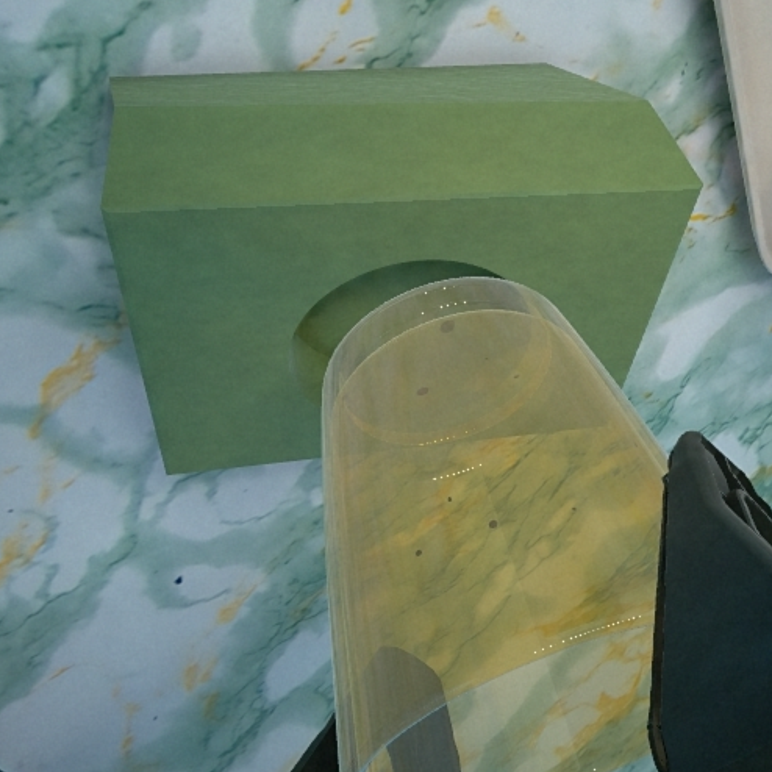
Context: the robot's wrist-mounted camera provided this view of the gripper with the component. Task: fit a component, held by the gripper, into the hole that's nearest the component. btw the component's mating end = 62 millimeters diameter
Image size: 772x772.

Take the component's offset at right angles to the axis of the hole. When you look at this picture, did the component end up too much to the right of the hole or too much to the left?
right
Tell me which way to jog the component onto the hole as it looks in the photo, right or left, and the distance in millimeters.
Left, 6.7 millimeters
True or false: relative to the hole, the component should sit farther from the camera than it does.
True
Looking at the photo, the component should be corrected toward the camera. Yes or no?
No
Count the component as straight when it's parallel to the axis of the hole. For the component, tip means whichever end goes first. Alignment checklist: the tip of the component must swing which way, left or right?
right
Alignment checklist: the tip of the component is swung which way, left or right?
left
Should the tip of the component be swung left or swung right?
It should be swung right.
